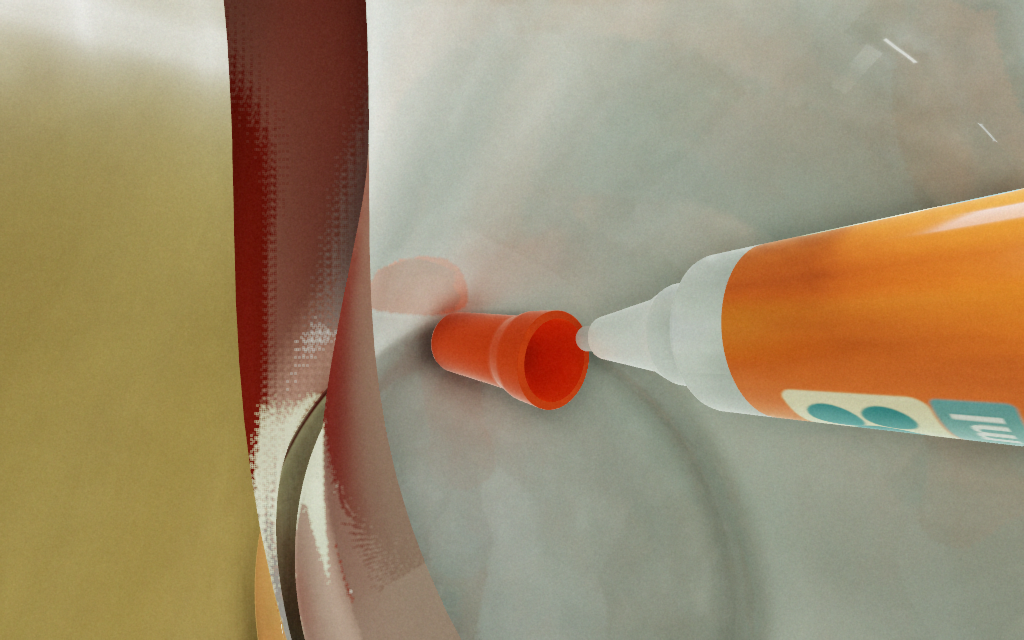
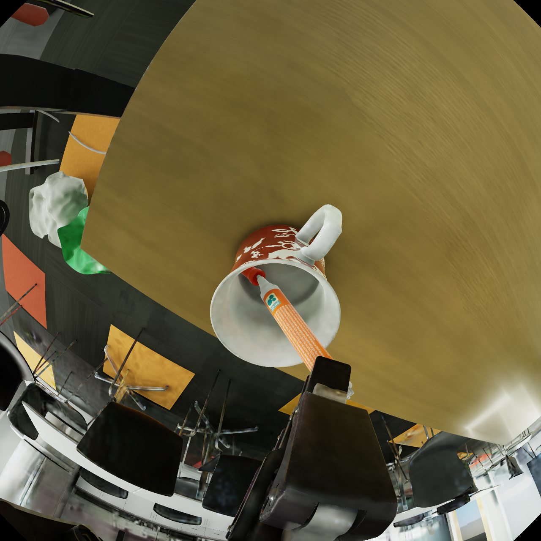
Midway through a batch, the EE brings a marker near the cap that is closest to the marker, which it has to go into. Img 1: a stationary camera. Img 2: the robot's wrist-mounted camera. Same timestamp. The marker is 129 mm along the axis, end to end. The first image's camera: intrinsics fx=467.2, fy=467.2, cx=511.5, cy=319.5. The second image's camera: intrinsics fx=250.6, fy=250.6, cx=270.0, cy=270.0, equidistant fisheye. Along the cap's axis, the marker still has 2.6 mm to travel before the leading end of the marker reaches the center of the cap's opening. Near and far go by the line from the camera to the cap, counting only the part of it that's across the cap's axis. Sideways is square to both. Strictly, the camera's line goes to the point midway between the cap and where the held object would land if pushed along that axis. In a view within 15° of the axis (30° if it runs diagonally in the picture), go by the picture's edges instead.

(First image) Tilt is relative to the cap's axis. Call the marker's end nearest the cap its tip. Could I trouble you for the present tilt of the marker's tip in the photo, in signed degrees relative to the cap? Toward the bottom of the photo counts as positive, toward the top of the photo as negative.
+6°
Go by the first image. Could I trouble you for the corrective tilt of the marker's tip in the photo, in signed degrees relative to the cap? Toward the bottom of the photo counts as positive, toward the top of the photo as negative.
-6°
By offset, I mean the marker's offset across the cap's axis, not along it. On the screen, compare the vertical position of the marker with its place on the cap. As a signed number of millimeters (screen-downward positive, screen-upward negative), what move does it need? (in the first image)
+3.9 mm
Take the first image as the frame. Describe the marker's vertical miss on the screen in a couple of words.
Too far up
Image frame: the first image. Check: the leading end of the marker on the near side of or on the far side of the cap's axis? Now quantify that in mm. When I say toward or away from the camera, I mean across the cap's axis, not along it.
2.4 mm to the far side
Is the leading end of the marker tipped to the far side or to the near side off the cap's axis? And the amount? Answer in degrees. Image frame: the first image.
12° to the far side
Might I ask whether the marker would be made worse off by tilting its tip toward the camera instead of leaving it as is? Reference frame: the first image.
No
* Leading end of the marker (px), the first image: [582, 338]
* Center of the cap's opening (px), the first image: [555, 360]
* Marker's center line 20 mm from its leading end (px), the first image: [689, 333]
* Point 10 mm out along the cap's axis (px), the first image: [607, 370]
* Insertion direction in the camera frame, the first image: [-0.63, -0.07, 0.77]
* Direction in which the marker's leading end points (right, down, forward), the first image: [-0.48, 0.06, 0.87]
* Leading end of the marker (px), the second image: [258, 276]
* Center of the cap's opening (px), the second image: [258, 278]
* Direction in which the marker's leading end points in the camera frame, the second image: [-0.42, -0.53, 0.74]
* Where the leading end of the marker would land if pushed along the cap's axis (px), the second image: [256, 274]
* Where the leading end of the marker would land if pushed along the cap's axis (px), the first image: [570, 337]
